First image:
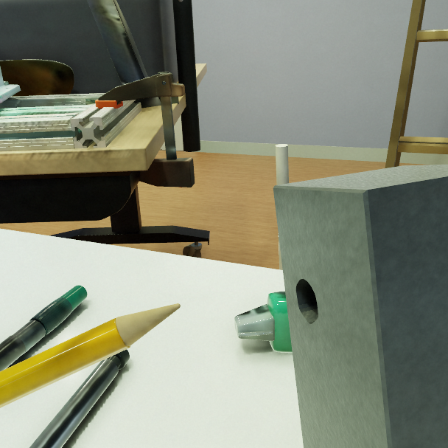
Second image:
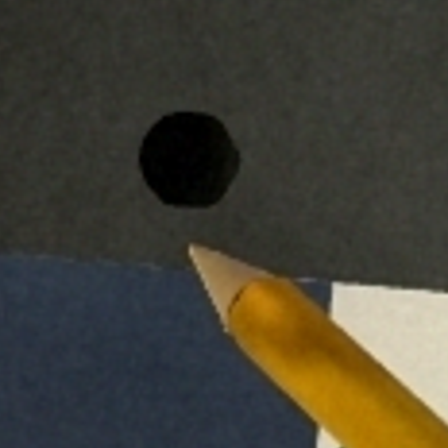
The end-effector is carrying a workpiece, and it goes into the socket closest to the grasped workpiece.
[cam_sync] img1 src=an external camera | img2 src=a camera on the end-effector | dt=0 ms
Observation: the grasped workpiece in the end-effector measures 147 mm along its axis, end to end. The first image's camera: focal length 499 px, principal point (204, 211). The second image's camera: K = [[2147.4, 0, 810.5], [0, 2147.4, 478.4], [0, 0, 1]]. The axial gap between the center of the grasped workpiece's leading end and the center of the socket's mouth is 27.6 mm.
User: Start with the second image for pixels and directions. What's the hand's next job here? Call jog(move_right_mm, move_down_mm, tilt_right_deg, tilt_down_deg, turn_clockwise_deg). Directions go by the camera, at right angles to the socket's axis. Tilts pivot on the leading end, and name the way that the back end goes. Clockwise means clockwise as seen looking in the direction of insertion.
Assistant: jog(4.5, -4.1, -15, -16, 0)
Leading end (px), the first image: (180, 304)
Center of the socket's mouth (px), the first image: (306, 301)
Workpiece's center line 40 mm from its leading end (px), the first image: (15, 382)
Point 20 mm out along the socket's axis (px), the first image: (222, 320)
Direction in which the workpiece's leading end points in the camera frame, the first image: [0.90, -0.43, -0.02]
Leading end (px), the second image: (193, 247)
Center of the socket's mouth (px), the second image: (190, 160)
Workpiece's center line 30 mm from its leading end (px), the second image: (352, 396)
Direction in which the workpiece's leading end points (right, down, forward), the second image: [-0.62, -0.48, 0.62]
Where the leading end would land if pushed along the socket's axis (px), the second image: (148, 203)
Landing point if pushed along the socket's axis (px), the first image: (295, 280)
